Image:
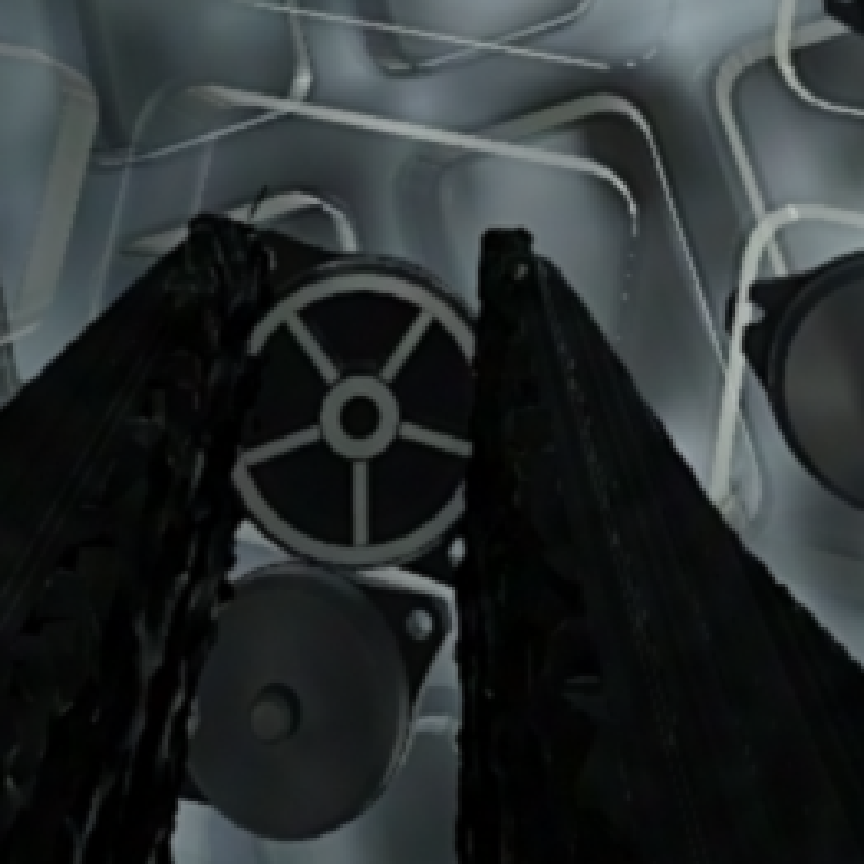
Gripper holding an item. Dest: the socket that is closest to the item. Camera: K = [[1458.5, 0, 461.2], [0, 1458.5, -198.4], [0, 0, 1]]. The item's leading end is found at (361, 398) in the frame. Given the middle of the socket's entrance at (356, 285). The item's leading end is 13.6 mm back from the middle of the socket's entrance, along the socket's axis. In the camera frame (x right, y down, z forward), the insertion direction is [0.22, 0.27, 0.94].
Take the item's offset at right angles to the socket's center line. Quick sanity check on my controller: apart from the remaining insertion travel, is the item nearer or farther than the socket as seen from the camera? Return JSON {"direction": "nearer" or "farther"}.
{"direction": "nearer"}

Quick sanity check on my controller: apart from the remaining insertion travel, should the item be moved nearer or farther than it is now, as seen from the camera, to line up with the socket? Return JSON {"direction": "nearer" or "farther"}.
{"direction": "farther"}

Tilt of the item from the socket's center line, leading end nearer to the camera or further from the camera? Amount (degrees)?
further, 14°
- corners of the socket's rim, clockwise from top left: (156, 69), (648, 166), (589, 534), (77, 398)
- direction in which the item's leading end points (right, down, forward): [-0.05, 0.21, 0.98]
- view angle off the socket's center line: 17°
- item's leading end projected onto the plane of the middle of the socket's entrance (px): (411, 378)
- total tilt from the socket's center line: 16°
